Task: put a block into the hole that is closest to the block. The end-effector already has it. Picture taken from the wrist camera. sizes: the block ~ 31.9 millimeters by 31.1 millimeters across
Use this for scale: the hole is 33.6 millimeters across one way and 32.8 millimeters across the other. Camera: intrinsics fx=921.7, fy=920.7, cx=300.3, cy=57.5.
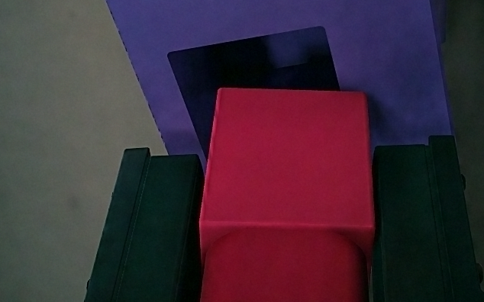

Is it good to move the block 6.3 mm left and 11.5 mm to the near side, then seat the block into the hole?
No. Turn the block 14 degrees counterclockwise, as seen from its back end. Then make that move, and slide it straight in.
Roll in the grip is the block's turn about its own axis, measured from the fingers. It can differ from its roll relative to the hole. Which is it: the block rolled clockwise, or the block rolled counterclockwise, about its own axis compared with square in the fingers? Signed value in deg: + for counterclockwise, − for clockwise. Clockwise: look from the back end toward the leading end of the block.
-5
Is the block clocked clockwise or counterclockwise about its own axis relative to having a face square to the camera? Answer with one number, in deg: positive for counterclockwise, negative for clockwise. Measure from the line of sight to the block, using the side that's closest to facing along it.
0
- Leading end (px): (290, 146)
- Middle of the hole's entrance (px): (263, 102)
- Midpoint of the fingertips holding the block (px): (289, 177)
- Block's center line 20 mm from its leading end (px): (288, 212)
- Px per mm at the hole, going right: 4.7
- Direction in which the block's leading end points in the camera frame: [0.02, -0.58, 0.81]
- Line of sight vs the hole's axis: 39 degrees
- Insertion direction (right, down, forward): [0.02, -0.59, 0.81]
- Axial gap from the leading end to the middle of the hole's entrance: 0.5 mm
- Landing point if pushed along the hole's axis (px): (290, 145)
